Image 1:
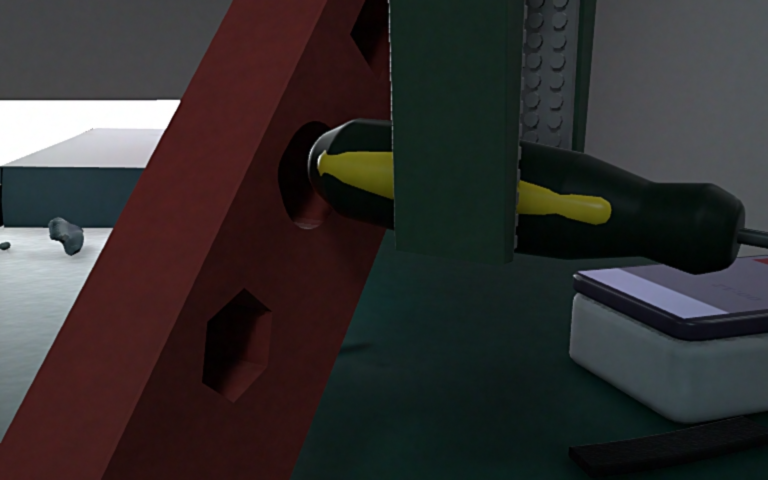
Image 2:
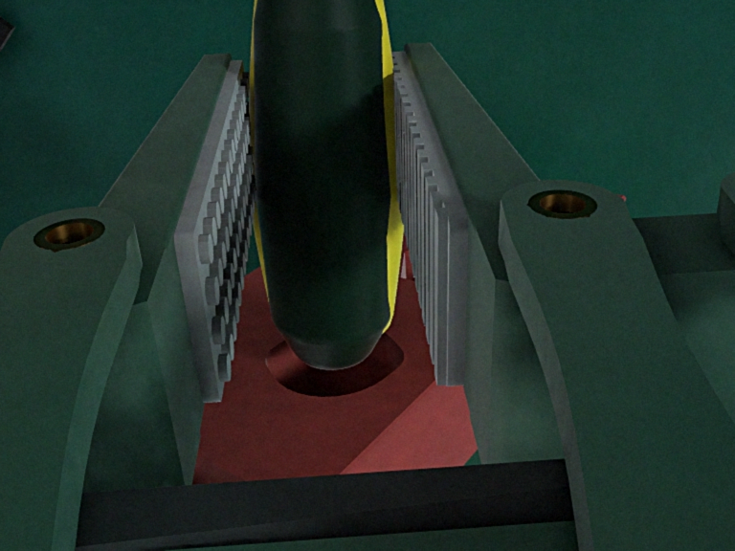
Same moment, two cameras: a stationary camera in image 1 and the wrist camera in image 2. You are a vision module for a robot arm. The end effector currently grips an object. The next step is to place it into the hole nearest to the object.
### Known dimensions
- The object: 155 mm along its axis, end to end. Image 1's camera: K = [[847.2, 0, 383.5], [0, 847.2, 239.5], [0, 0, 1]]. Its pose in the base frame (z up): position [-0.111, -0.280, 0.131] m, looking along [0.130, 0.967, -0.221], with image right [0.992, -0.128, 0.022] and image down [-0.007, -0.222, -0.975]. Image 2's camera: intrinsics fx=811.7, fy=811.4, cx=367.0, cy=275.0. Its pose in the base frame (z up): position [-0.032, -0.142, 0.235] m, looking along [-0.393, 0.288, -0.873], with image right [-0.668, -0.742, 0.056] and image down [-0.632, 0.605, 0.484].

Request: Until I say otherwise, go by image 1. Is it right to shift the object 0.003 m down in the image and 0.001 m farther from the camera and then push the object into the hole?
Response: Not yet. Swing the object's rear end 3° up in the image and 3° farther from the camera, pivoting on its leading end. Then make that move, and push it straight in.
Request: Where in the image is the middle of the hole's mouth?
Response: (313, 175)
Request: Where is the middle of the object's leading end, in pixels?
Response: (321, 162)
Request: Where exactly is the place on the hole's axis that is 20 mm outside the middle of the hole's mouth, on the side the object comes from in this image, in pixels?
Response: (386, 183)
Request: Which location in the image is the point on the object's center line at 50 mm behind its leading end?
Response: (516, 196)
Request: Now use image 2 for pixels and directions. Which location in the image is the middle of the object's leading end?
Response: (333, 356)
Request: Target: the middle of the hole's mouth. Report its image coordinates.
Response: (334, 357)
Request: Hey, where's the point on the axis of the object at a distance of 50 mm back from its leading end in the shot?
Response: (323, 101)
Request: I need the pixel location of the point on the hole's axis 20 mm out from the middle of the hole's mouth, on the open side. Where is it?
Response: (323, 269)
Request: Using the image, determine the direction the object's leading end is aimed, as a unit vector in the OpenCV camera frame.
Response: [0.01, 0.90, 0.44]
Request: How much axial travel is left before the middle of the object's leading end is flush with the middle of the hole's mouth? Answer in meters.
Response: 0.002 m
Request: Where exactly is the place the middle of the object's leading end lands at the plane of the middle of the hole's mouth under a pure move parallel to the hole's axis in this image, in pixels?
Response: (334, 366)
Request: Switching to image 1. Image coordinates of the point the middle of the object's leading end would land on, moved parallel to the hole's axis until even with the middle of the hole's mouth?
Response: (313, 161)
